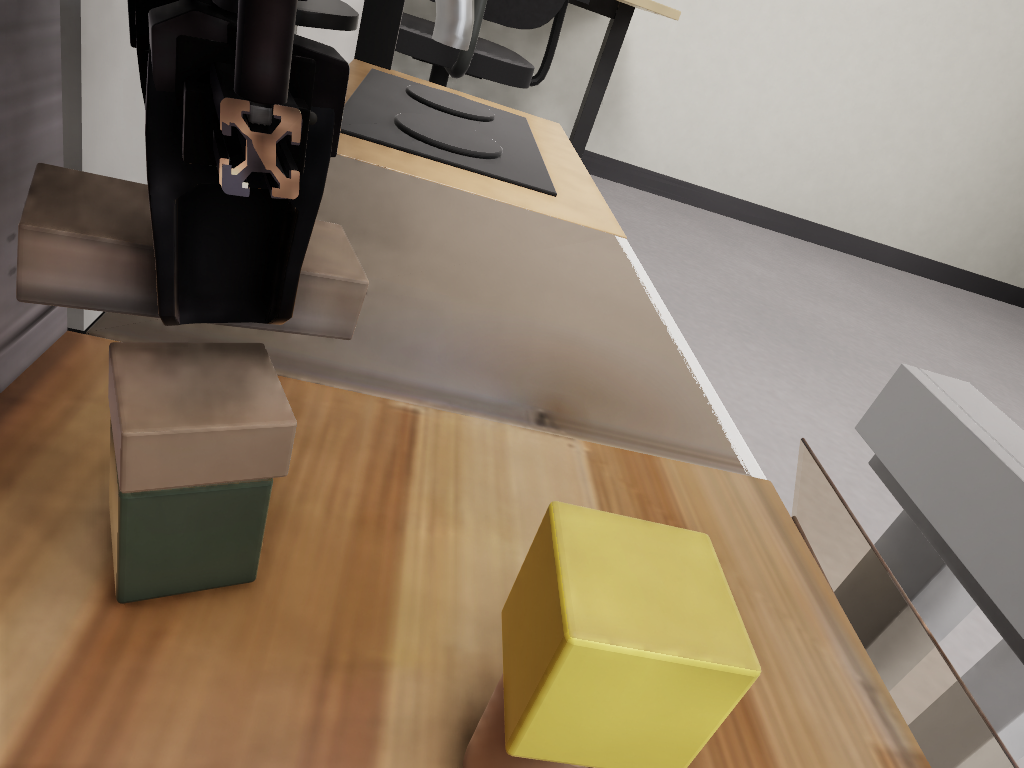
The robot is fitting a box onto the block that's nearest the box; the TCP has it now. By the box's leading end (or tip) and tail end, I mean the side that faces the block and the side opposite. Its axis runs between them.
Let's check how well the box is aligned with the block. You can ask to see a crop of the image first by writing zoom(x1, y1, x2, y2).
zoom(0, 70, 450, 520)
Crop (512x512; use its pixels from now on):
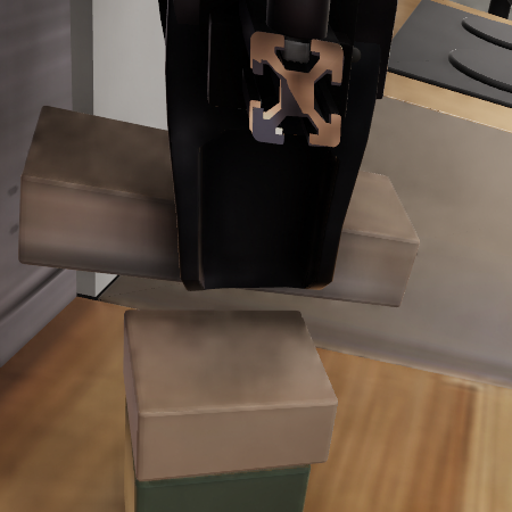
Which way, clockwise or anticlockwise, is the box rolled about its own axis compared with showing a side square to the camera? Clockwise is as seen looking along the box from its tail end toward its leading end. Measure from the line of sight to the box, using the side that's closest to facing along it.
anticlockwise
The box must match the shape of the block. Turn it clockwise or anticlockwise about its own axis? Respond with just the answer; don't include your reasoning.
anticlockwise
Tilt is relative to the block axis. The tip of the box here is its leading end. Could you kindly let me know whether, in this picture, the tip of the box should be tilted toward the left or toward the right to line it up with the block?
The tip should be tilted toward the right.
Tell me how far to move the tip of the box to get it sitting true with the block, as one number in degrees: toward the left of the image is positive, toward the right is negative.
-4°
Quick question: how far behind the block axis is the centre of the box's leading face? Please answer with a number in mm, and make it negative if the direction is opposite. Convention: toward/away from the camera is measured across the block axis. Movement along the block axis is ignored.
20.4
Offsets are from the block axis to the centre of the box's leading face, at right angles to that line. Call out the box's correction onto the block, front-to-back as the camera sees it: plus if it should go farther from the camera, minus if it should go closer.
-20.4 mm
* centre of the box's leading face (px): [226, 249]
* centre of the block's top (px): [230, 354]
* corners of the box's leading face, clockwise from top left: [38, 184], [371, 238], [400, 309], [17, 265]
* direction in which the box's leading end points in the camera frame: [-0.37, 0.81, 0.47]
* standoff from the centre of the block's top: 9.1 mm
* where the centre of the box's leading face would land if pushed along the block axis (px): [222, 291]
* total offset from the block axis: 20.5 mm
